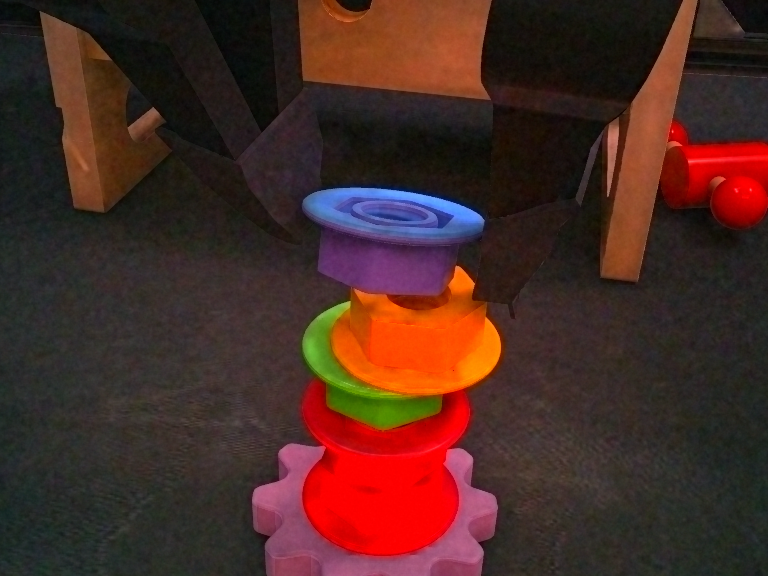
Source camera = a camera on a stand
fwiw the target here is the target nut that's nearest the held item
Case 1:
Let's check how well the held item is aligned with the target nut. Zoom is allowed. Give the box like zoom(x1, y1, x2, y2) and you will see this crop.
zoom(190, 40, 580, 430)
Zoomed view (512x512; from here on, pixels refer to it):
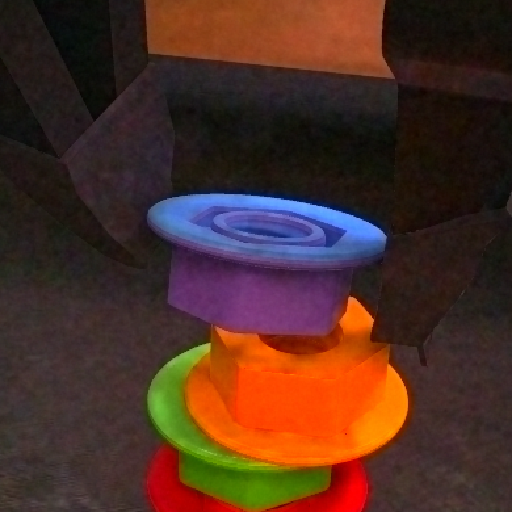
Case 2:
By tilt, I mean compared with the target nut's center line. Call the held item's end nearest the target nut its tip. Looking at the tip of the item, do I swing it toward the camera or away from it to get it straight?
Away
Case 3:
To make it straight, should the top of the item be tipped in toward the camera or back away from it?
It should be tipped 13 degrees in toward the camera.
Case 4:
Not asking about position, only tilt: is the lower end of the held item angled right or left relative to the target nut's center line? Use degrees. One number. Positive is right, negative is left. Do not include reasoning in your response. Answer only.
-4
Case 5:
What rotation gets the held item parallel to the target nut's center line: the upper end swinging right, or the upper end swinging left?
Left
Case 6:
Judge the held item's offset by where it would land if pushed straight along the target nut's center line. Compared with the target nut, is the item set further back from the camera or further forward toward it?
Further forward
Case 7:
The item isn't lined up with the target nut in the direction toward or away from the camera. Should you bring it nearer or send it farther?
Farther
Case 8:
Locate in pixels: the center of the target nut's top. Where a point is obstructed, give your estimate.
(299, 329)
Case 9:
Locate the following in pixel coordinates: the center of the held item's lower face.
(258, 307)
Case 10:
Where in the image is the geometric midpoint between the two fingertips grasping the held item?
(274, 302)
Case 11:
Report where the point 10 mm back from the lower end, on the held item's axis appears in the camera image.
(266, 240)
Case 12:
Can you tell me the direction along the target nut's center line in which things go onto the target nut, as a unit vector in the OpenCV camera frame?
[-0.03, 0.85, 0.52]
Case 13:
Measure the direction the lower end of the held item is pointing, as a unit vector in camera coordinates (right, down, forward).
[-0.12, 0.94, 0.32]
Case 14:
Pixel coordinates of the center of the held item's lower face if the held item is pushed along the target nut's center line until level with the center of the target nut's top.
(257, 332)
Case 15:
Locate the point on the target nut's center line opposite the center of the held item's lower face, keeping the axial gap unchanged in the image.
(301, 304)
